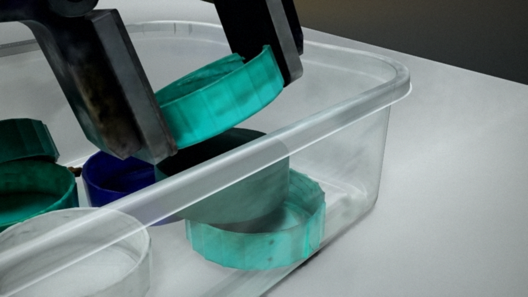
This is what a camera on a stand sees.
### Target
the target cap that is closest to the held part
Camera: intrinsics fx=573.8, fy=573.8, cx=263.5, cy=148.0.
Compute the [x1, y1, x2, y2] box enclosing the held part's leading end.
[153, 83, 286, 154]
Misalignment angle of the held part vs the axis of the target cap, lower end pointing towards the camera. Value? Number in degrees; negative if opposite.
9
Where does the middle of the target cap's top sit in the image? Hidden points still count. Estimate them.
[221, 153]
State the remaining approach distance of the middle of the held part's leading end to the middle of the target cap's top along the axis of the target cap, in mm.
10.7 mm
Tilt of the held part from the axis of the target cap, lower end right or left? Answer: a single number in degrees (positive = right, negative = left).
24
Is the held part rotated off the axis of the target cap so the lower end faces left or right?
Right
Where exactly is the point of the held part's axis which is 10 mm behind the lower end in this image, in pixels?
[202, 84]
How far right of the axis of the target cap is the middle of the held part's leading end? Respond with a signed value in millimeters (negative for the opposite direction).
-0.4
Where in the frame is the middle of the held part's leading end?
[219, 117]
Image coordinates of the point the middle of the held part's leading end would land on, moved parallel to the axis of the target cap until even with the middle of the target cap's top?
[220, 153]
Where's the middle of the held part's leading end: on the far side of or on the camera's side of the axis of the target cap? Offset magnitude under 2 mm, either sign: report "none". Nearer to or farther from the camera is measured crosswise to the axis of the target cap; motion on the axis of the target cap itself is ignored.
none
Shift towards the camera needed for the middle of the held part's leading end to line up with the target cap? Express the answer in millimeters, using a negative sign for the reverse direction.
-0.1
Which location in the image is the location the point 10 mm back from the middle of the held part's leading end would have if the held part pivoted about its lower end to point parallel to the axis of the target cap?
[218, 82]
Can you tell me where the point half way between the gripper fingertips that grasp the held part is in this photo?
[215, 113]
